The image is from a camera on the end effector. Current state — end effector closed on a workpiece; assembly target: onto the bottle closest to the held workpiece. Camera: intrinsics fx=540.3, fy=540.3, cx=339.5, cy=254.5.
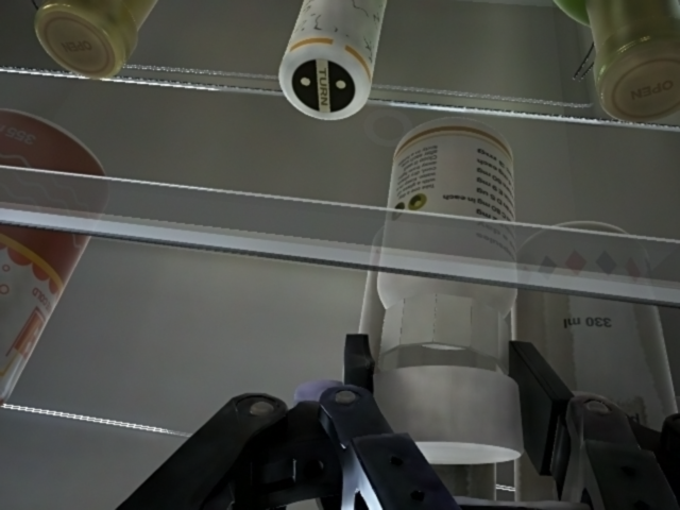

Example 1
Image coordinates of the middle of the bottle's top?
[441, 371]
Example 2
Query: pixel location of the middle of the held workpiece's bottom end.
[438, 386]
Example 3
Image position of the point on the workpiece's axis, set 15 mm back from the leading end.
[440, 440]
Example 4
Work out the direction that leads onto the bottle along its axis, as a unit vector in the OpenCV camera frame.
[0.16, -0.83, 0.54]
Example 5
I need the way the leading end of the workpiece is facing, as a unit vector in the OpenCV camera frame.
[0.05, -0.88, 0.46]
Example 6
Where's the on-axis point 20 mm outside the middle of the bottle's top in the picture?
[436, 439]
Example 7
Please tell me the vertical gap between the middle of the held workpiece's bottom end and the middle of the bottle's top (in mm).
5 mm
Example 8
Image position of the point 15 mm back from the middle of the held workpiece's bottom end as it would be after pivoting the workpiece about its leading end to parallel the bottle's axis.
[435, 439]
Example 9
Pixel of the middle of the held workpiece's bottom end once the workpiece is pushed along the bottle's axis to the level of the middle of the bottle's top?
[439, 370]
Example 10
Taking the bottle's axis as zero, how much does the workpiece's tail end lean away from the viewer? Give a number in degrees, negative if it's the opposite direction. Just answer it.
6
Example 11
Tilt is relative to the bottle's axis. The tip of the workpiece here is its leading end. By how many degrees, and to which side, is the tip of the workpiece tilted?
6° to the left
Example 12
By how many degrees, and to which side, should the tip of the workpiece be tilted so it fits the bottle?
6° to the right
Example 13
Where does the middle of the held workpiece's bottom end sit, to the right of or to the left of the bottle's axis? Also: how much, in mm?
0 mm
